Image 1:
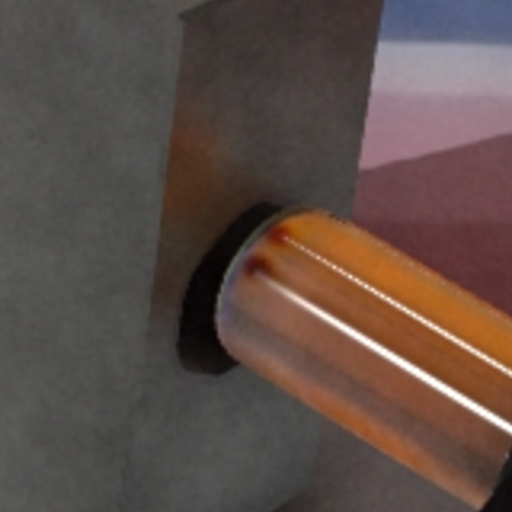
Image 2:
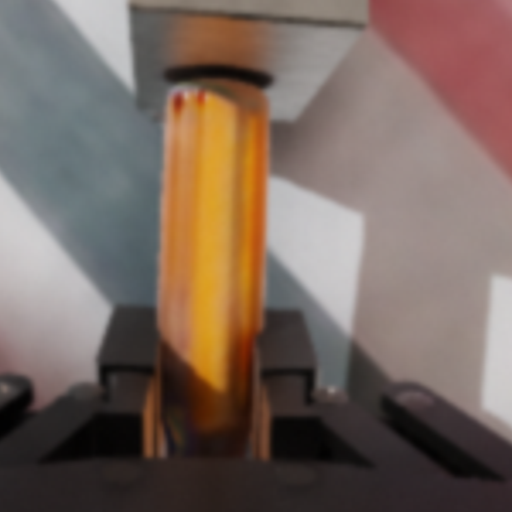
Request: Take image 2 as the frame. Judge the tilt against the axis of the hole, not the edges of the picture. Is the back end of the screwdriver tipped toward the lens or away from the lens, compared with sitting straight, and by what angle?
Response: Away from the lens, 4°
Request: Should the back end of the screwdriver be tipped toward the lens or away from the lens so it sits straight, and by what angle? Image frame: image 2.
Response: Toward the lens, 4°
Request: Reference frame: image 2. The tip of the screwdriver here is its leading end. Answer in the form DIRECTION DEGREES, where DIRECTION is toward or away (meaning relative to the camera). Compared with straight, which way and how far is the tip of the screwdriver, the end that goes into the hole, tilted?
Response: toward 4
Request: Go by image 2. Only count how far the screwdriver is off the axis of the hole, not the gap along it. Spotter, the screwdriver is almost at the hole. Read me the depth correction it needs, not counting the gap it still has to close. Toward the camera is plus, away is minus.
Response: -2.8 mm
